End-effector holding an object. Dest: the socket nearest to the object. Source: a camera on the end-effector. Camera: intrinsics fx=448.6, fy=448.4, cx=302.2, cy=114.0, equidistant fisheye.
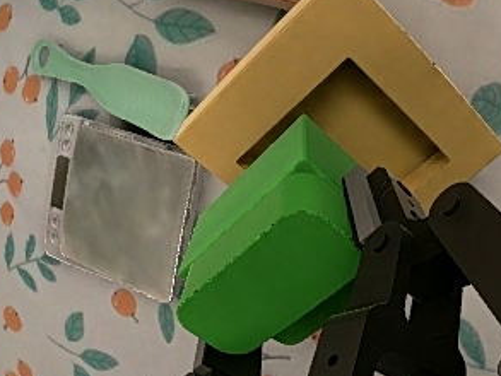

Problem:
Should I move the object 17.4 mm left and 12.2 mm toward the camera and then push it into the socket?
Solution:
No. That move goes the wrong way. Swing the object's tail end 6.6° away from the camera, pivoting on its leading end. Move the object 17.4 mm right and 12.2 mm toward the camera. Then slide it straight in.
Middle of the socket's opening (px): (345, 162)
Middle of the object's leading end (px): (306, 217)
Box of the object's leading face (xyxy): [198, 112, 414, 298]
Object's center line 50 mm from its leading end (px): (307, 301)
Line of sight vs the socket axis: 31.9°
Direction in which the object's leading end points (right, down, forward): [0.00, -0.32, 0.95]
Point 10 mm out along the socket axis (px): (347, 175)
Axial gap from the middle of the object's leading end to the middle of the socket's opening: 20.1 mm
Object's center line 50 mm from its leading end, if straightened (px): (305, 313)
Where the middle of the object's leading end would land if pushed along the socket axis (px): (306, 188)
